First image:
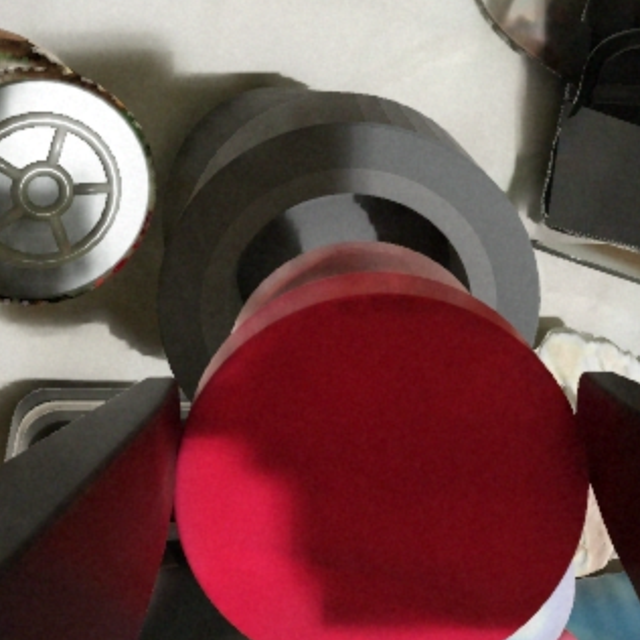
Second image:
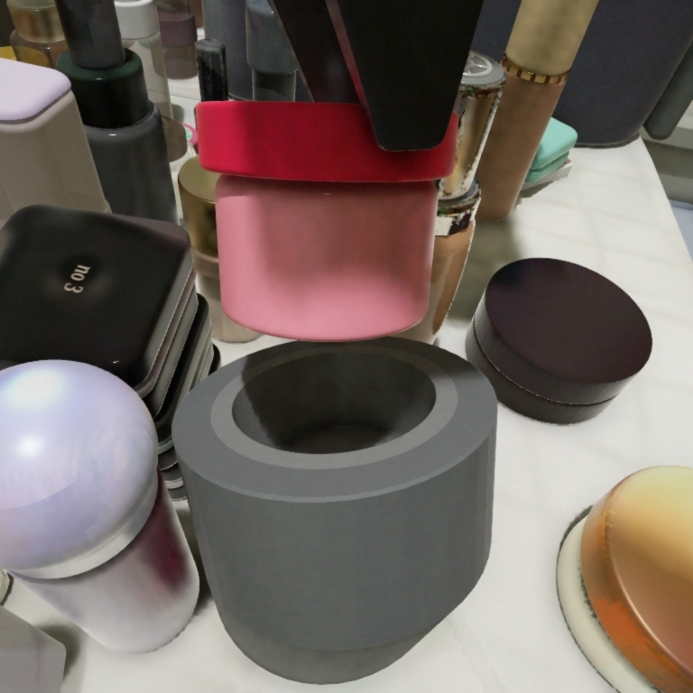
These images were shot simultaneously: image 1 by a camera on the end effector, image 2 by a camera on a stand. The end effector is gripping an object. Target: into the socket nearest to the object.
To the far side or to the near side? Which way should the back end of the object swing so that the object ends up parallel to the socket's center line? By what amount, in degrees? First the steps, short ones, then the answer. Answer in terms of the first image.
If it were straight, the object would be seen about 28° from end-on
It's seen about 22° from end-on
Its back end leans 28 - 22 = 6° to the near side, so its leading end points to the far side
Answer: 6 degrees to the far side
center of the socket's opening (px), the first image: (348, 312)
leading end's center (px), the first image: (359, 368)
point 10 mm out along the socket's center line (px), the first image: (351, 333)
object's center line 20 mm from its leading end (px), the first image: (367, 416)
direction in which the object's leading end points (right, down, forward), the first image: [0.00, -0.17, 0.99]
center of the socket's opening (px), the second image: (333, 394)
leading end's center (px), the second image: (325, 306)
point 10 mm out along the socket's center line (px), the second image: (330, 359)
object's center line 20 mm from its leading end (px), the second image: (326, 222)
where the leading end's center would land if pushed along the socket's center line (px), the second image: (333, 395)
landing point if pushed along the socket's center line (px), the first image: (351, 313)
